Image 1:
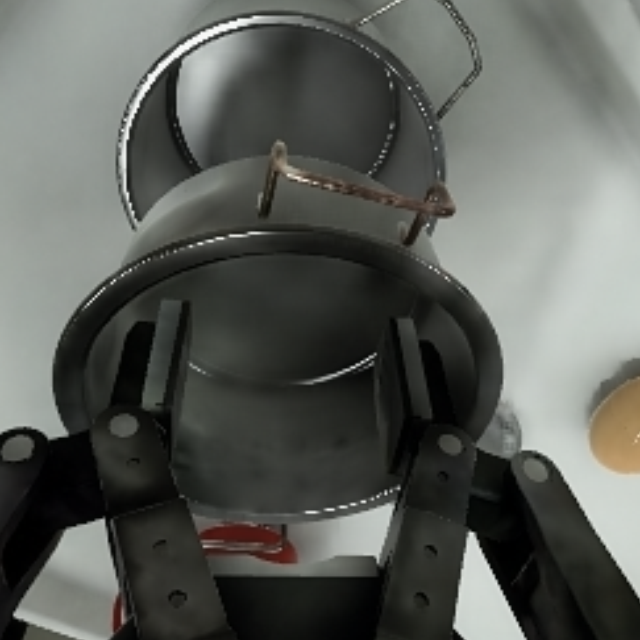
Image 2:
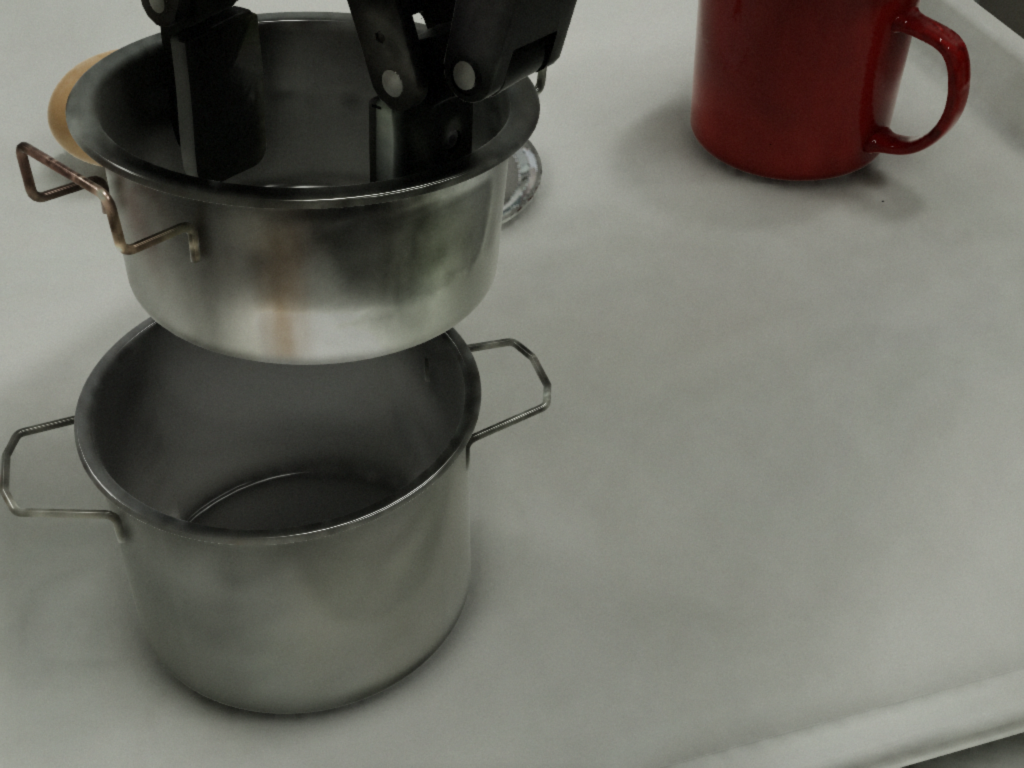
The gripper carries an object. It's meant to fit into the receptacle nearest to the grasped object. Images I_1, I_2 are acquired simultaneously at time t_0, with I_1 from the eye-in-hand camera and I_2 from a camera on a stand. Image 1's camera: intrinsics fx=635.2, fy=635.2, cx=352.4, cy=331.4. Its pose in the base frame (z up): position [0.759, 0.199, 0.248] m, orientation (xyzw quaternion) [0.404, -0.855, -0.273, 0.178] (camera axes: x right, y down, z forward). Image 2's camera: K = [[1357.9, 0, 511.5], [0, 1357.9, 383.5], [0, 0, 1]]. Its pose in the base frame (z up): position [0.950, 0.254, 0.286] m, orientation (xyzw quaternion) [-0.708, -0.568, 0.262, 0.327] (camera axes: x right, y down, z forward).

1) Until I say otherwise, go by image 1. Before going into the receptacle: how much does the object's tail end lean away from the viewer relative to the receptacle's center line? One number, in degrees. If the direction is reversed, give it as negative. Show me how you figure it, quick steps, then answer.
If it were straight, the object would be seen about 34° from end-on
It's seen about 40° from end-on
Its tail end leans 40 - 34 = 6° away from the viewer, so its leading end points toward the viewer
Answer: 6

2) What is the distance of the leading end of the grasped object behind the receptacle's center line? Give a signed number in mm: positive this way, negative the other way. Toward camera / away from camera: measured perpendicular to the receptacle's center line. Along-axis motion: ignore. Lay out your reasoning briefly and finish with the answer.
Image 1: leading end at (285, 287), receptacle at (286, 190)
Image 2: leading end at (315, 271), receptacle at (280, 392)
Let g be the gap along the axis, d the offset away from image 1's camera, and s the offset to the right in image 1
s ≈ -0.4 mm
In image 1 it looks 26.8 mm out along the axis: 0.43 g + 0.91 d = 26.8
In image 2 it looks 27.2 mm out along the axis: 0.76 g + 0.48 d + 0.43 s = 27.2
Solving: g = 24.8 mm, d = 17.7 mm
Answer: 17.7

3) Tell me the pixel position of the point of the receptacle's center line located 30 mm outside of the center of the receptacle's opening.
(286, 241)

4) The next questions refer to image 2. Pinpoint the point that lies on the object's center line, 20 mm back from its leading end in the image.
(312, 195)

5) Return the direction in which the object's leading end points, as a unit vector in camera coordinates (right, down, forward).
[-0.04, 0.82, 0.57]

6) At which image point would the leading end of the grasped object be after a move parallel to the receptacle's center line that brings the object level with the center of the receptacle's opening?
(325, 351)

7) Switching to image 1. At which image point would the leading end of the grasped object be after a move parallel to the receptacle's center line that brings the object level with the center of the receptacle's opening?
(285, 244)
